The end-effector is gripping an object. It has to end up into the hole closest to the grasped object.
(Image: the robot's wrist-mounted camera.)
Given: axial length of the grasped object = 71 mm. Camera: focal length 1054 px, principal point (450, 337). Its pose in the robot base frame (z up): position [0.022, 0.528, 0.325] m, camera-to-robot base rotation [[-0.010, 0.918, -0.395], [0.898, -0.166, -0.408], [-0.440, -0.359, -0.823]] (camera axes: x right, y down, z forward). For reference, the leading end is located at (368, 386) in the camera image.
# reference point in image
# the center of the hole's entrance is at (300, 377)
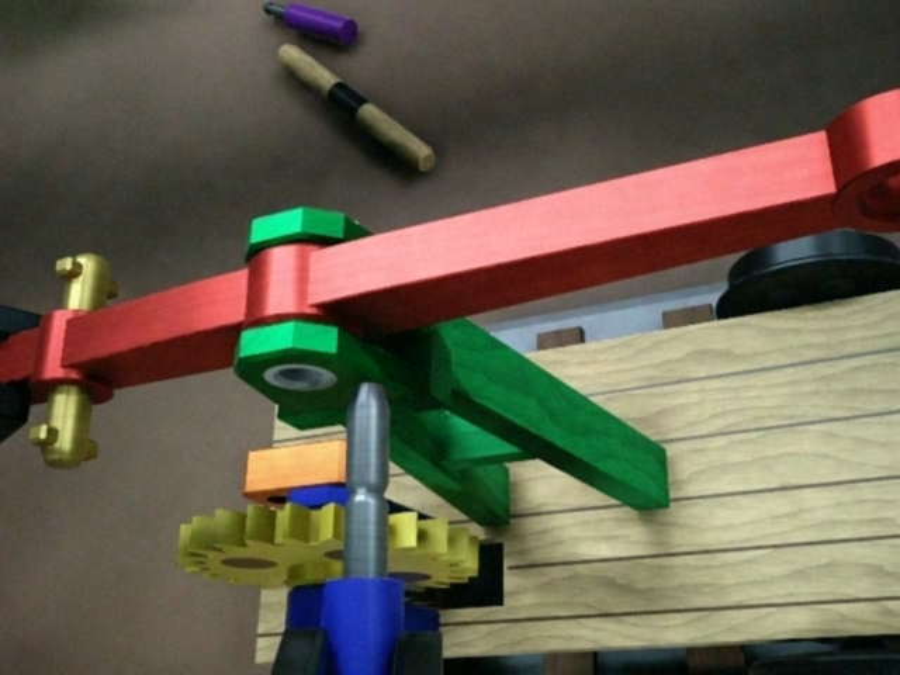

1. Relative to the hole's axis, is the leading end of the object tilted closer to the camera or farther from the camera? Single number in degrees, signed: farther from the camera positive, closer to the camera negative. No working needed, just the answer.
-6
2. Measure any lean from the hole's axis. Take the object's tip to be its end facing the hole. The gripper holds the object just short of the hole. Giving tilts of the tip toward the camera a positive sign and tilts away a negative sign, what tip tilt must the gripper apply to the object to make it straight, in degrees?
-6°
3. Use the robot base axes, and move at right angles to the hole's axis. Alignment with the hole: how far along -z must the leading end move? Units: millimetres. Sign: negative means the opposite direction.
-5.7
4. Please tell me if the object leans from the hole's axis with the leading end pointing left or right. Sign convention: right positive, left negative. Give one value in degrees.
-1
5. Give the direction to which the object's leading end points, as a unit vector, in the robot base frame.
[-0.99, 0.04, 0.10]
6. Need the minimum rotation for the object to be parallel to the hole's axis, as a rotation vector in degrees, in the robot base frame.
[0, -6, 2]
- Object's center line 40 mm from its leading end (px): (364, 638)
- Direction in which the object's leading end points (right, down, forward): [0.00, -0.96, 0.29]
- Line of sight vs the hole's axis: 69 deg
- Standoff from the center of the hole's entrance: 1.2 mm
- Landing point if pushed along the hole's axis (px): (369, 379)
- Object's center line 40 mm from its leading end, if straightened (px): (359, 636)
